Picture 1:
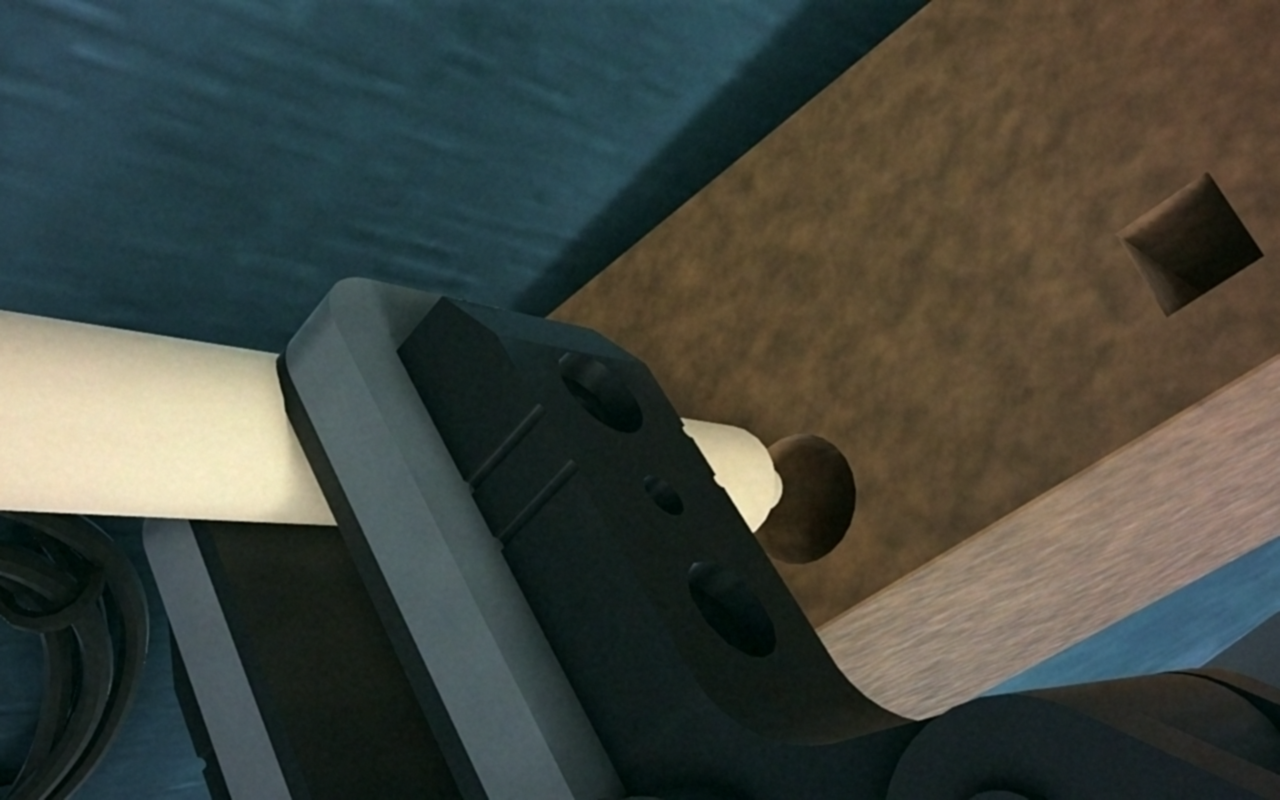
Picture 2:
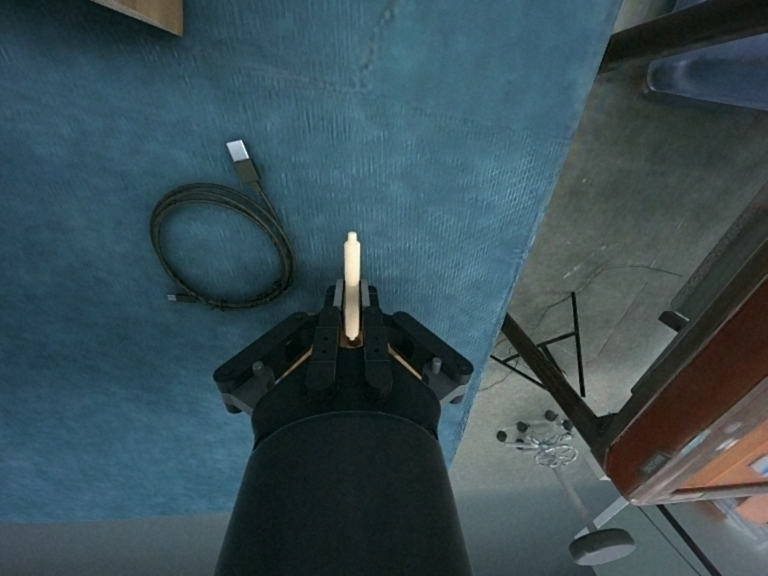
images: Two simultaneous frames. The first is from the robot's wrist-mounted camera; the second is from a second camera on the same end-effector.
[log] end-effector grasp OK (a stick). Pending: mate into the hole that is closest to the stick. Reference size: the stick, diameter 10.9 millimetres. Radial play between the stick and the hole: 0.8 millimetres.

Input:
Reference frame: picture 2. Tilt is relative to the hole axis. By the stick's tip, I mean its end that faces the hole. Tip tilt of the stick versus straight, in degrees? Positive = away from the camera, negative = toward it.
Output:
+2°
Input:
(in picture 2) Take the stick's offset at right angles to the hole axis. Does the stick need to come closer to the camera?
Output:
Yes.
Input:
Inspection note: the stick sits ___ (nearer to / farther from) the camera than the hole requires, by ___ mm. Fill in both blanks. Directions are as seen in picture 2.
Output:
Farther from, 2.4 mm
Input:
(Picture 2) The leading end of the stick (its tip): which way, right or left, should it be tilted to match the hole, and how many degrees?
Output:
Left, 2°
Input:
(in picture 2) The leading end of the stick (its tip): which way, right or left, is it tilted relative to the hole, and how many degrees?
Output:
Right, 2°
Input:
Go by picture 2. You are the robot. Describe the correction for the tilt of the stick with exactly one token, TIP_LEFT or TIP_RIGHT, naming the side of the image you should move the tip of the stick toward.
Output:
TIP_LEFT
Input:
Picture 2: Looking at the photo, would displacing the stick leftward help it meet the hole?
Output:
No
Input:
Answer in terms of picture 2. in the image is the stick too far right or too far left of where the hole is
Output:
too far left
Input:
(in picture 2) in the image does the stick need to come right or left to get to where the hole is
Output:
right
